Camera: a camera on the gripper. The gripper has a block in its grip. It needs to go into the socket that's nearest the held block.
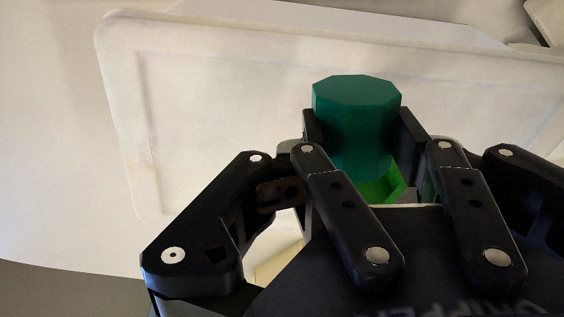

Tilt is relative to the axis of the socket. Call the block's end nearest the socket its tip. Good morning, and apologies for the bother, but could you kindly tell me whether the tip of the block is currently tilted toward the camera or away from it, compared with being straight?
Toward

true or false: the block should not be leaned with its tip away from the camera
false

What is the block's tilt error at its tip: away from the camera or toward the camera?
The tip is off by 11° toward the camera.

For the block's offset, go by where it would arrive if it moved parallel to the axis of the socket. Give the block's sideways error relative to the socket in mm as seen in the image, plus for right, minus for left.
-5.6 mm

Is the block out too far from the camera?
No
